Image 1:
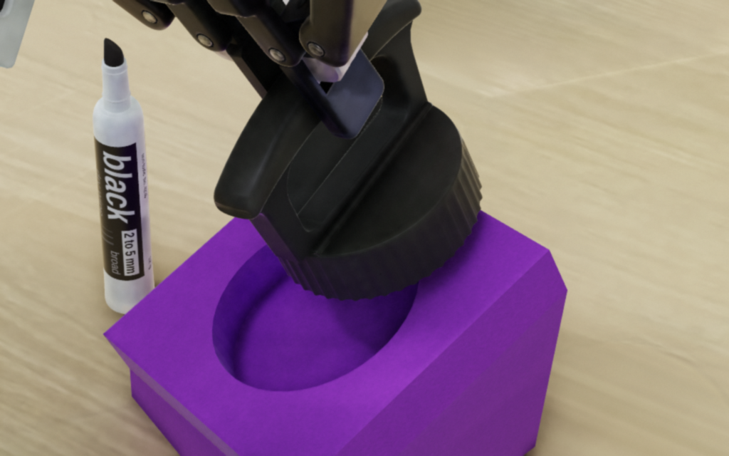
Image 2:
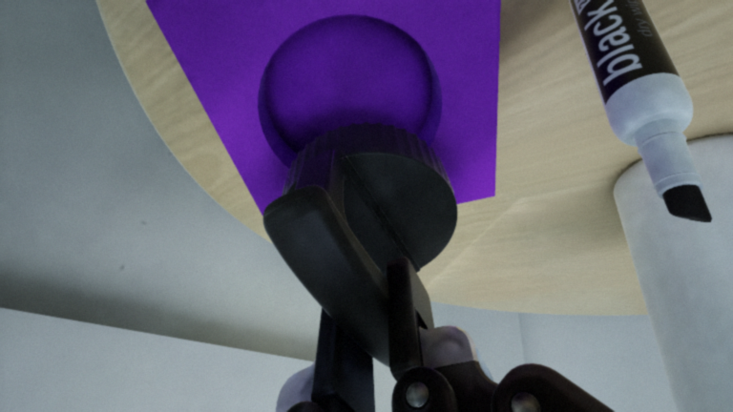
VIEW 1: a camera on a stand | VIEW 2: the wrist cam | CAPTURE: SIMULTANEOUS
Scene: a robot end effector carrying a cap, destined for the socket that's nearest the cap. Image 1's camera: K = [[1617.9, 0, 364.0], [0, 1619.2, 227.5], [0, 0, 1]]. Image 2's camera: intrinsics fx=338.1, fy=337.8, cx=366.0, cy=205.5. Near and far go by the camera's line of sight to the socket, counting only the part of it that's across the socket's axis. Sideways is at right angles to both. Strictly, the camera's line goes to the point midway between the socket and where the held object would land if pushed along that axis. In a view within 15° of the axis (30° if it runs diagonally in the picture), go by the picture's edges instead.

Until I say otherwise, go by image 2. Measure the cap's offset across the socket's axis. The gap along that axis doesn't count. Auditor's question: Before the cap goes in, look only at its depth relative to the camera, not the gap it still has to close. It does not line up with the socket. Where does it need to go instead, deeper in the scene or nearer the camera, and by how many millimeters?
Nearer the camera, 32 mm
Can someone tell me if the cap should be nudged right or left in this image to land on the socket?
It should be nudged left.
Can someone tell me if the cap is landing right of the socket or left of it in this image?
It's landing right of it.
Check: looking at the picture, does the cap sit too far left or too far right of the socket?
Too far right
